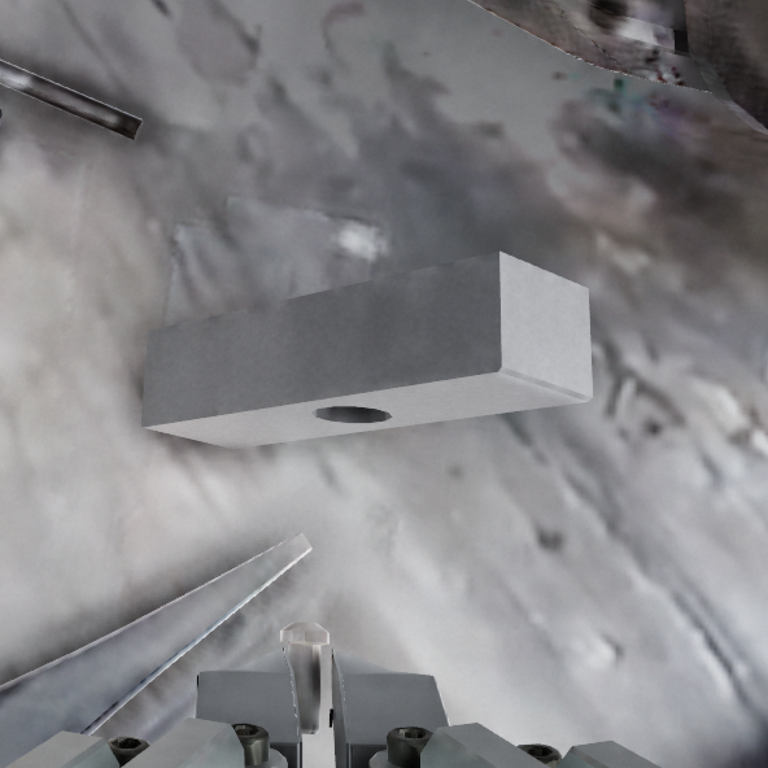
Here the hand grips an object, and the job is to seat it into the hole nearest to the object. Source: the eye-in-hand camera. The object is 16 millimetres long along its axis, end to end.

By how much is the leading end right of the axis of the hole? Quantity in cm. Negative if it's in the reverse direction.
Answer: -0.7

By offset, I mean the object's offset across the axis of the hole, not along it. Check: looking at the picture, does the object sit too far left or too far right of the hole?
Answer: Too far left

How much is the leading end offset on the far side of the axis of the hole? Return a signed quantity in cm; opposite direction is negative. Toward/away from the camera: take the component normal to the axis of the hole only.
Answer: -0.3

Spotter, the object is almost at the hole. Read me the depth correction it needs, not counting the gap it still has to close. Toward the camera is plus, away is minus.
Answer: -3 mm
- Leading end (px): (304, 623)
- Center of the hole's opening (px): (351, 415)
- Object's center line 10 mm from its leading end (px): (304, 692)
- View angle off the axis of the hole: 78°
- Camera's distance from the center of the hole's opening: 24.3 cm
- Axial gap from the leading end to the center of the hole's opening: 3.3 cm
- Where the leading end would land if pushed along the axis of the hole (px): (311, 409)
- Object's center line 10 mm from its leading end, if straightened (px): (302, 692)
